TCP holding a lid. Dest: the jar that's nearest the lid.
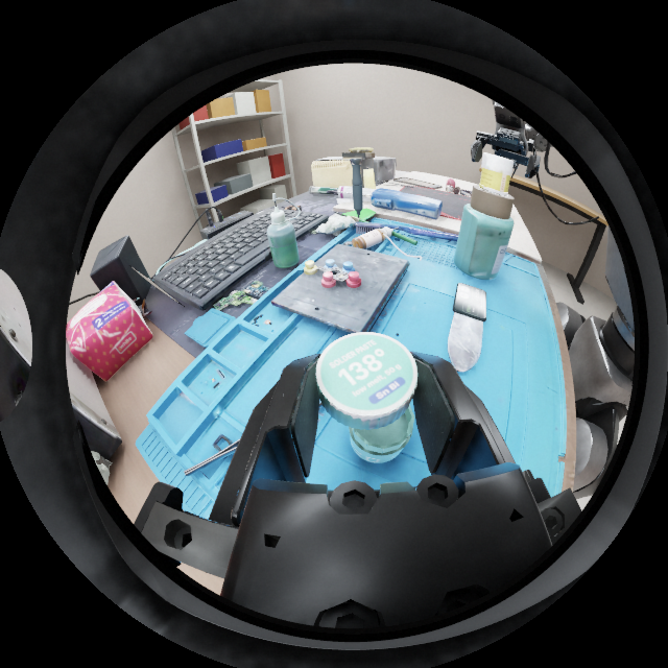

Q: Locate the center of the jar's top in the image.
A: [383, 417]
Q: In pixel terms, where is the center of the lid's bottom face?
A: [365, 386]
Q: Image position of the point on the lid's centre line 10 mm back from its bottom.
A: [367, 371]
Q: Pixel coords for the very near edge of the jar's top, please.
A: [377, 448]
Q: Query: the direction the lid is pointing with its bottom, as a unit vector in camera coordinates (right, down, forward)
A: [0.06, 0.70, 0.71]
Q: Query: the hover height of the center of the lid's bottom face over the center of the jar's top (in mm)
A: 29.2 mm
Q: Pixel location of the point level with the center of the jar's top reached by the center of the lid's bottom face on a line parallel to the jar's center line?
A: [363, 415]
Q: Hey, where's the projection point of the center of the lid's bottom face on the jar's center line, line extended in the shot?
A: [390, 388]
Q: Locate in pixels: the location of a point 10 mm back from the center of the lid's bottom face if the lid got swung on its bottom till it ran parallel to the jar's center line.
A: [366, 372]
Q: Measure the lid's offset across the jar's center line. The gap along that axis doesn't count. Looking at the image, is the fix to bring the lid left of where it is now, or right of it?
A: The fix is to bring it right.
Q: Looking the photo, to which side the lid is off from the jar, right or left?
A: Left
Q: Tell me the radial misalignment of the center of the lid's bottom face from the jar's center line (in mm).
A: 9.9 mm
